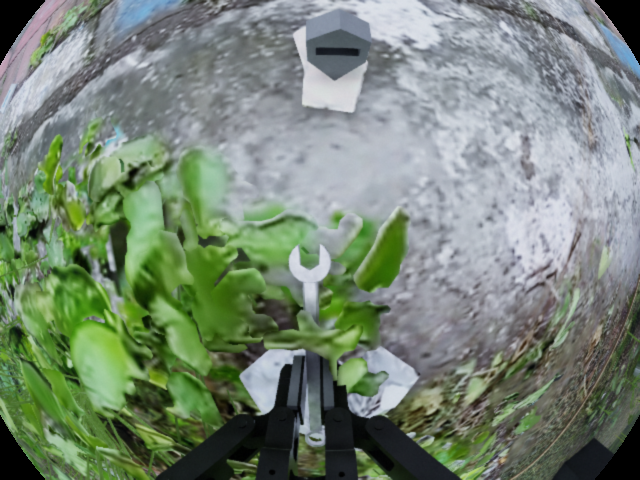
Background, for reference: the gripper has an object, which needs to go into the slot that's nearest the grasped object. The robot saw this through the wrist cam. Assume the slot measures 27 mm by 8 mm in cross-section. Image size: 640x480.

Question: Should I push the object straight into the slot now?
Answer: No. Move the object 17.7 mm right and 4.4 mm toward the camera. Then push it straight in.

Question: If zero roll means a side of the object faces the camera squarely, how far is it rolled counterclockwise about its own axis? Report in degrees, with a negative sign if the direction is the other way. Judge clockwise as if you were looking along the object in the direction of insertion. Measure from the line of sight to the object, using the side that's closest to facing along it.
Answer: +4

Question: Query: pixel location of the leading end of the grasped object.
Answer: x=309, y=243

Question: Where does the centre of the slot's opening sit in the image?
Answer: x=337, y=51

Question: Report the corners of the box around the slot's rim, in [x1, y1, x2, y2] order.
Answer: [315, 47, 360, 56]

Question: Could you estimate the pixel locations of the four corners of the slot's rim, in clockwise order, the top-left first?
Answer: x=315, y=47, x=360, y=48, x=359, y=56, x=315, y=55

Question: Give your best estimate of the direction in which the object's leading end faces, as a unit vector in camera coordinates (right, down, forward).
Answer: [-0.02, -1.00, -0.06]

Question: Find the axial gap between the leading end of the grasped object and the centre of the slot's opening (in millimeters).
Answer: 116.1 mm

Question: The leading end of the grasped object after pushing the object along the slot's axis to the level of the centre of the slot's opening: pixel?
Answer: x=309, y=56

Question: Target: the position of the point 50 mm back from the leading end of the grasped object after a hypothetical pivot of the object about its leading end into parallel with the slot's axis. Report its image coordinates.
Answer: x=310, y=330
